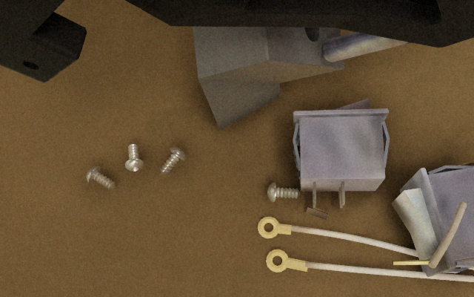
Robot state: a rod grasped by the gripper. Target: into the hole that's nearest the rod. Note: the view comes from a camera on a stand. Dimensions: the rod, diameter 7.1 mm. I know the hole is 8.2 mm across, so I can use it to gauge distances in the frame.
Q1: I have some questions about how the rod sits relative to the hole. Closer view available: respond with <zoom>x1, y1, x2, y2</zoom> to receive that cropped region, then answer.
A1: <zoom>280, 0, 400, 120</zoom>
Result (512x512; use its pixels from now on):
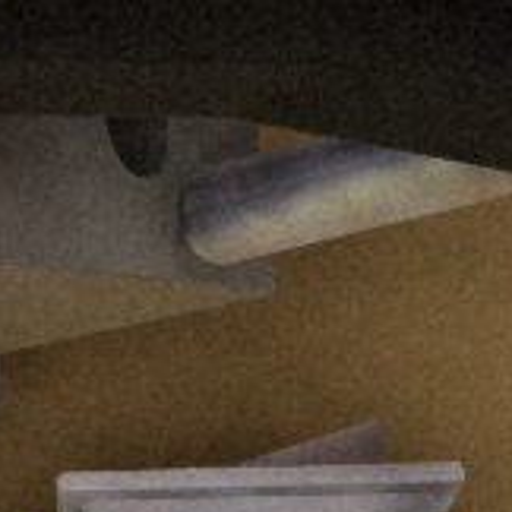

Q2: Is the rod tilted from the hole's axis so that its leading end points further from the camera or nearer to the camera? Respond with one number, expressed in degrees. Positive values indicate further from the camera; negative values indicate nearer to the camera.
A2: -1

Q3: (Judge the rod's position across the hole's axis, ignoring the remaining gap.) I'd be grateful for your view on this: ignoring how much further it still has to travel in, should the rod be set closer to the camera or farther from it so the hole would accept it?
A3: closer

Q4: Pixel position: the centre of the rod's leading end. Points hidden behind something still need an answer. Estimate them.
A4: [200, 219]

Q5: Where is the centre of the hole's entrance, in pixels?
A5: [136, 121]

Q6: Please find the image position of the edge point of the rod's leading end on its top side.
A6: [189, 171]

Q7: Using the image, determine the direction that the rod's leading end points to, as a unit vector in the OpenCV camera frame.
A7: [-0.75, 0.10, 0.65]

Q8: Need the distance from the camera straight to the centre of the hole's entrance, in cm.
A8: 15.5 cm

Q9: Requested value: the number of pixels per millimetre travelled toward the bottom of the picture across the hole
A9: 14.3

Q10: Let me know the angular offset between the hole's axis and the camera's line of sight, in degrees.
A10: 60

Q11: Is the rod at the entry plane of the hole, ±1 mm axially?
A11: Yes

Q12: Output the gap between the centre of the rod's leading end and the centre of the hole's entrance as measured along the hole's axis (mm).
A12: 0.4

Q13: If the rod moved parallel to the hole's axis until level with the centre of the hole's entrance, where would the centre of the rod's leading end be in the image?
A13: [195, 220]

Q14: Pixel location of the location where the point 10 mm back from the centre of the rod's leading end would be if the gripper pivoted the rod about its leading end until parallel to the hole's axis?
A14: [323, 188]
